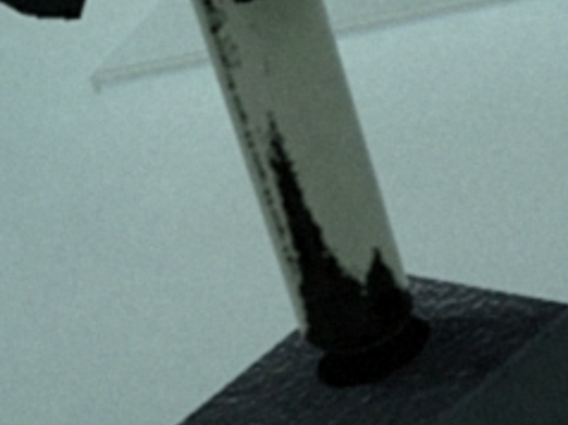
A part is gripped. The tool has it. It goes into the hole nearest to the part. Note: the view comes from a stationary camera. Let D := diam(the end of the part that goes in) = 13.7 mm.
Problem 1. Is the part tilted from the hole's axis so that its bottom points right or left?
left

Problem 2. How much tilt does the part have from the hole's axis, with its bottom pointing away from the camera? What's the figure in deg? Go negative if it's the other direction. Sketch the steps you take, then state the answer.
If it were straight, the part would be seen about 64° from end-on
It's seen about 53° from end-on
Its upper end leans 64 - 53 = 11° closer to the camera, so its bottom points farther from the camera
Answer: +11
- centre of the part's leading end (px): [358, 319]
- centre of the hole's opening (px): [373, 351]
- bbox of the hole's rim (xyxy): [316, 315, 430, 387]
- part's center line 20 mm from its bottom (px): [315, 182]
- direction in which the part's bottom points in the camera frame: [0.26, 0.83, 0.49]
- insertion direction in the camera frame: [0.40, 0.86, 0.32]
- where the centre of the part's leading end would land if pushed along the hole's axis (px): [373, 351]
